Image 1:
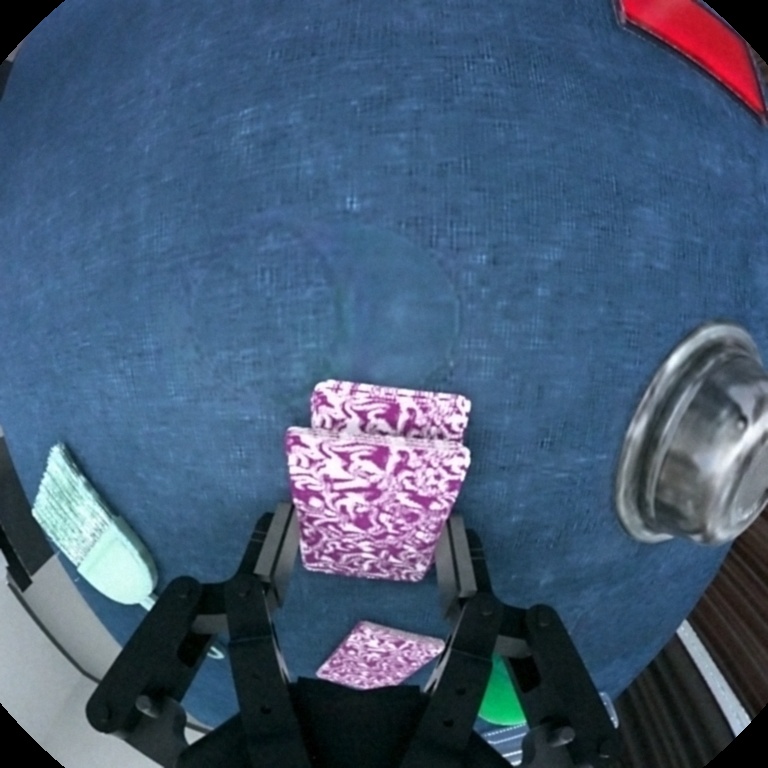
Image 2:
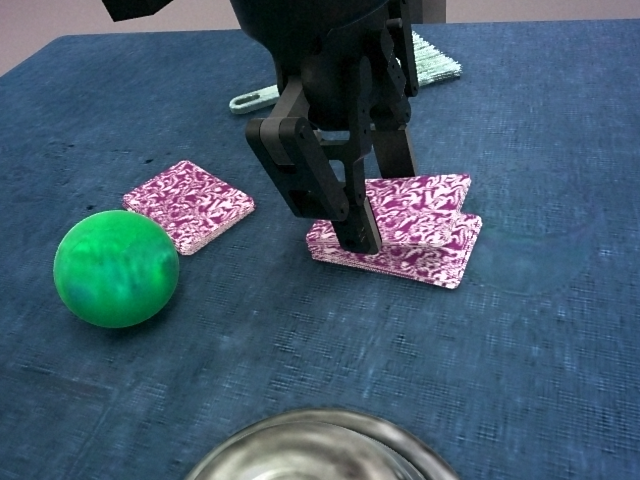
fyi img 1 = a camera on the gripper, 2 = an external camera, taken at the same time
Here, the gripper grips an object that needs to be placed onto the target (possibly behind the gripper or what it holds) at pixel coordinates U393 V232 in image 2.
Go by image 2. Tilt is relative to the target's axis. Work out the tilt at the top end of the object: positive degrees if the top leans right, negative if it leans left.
-14°
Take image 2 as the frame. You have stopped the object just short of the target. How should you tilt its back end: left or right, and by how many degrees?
Right, 14°
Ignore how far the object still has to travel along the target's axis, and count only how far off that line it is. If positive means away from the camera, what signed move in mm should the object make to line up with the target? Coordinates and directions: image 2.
-5.5 mm
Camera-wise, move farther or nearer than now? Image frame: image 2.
Nearer
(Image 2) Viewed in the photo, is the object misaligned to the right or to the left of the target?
Left
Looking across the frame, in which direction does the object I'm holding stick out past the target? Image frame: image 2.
To the left.
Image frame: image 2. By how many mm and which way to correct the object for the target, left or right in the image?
2.1 mm right
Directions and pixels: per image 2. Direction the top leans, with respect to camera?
Away from the camera.
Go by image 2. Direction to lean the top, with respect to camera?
Toward the camera.
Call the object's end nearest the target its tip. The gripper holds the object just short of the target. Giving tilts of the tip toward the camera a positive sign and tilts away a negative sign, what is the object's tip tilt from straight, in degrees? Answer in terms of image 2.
+5°
